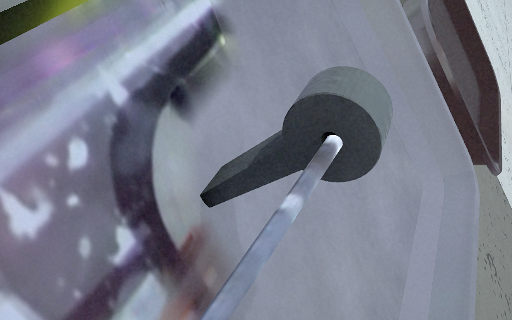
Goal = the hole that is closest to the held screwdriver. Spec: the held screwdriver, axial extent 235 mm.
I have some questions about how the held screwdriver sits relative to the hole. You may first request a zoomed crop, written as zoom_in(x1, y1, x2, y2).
zoom_in(260, 70, 400, 210)
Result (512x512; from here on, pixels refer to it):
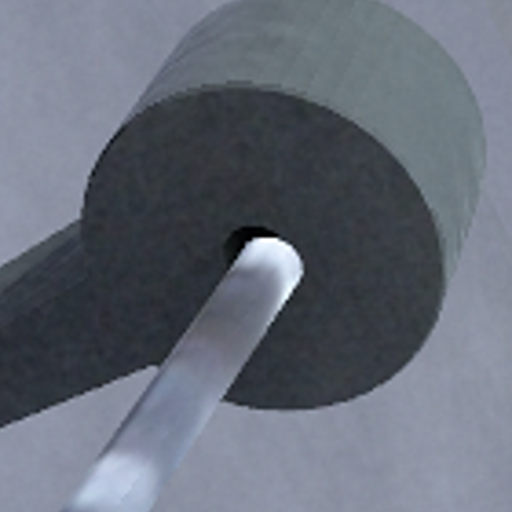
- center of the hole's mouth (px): (256, 256)
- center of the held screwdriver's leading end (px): (274, 260)
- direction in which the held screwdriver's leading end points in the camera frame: [0.45, -0.50, 0.74]
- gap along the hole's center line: 14.7 mm
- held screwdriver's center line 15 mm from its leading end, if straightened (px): (230, 349)
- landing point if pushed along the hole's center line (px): (312, 184)
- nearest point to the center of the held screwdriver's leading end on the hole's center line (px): (216, 335)

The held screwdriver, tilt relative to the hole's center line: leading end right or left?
right

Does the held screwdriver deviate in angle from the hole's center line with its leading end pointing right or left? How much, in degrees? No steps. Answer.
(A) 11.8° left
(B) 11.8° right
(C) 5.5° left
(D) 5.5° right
D

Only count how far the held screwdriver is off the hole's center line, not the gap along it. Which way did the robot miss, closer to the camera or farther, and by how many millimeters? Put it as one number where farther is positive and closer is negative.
-9.8 mm
